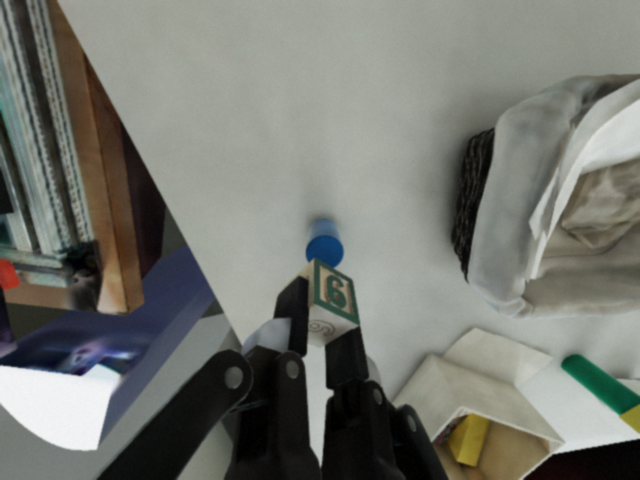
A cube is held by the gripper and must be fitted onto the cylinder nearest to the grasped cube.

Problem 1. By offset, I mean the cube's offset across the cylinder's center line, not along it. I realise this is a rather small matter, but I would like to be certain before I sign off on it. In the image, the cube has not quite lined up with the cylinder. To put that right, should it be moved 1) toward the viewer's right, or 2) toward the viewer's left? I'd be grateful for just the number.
1
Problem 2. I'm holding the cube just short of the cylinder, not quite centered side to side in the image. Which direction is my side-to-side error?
Leftward.
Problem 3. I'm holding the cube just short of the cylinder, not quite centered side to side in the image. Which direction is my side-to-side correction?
Rightward.
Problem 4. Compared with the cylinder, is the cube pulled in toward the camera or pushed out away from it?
Pushed out
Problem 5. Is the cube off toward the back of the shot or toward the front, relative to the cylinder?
Toward the back
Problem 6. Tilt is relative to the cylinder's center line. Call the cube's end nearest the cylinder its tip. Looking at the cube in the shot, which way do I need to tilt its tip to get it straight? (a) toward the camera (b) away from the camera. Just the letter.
b
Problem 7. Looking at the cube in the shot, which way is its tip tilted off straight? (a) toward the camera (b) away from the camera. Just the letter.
a
